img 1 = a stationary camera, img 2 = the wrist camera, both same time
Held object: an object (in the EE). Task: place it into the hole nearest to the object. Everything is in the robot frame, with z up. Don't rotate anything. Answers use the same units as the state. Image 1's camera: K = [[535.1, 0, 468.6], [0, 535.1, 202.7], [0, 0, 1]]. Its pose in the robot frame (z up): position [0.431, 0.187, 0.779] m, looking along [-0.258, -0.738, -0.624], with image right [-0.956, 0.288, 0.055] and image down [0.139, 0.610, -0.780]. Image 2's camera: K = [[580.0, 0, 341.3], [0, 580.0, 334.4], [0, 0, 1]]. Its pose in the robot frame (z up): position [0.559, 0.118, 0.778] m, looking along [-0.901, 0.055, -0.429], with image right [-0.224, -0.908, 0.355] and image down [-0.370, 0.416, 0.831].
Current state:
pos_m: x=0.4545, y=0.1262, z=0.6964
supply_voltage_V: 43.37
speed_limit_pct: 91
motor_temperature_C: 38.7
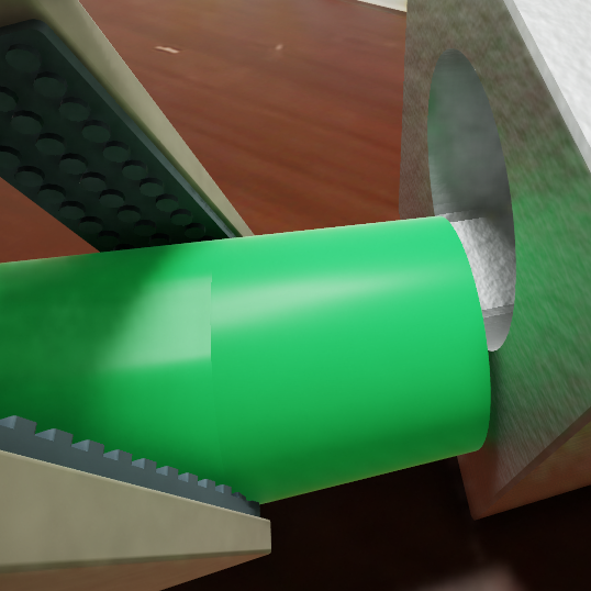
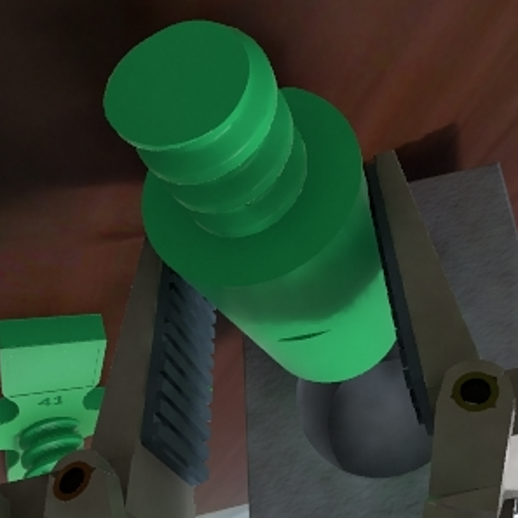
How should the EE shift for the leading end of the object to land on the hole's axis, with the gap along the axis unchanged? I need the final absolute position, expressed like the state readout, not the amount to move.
x=0.4545, y=0.1225, z=0.7233
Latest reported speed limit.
91%
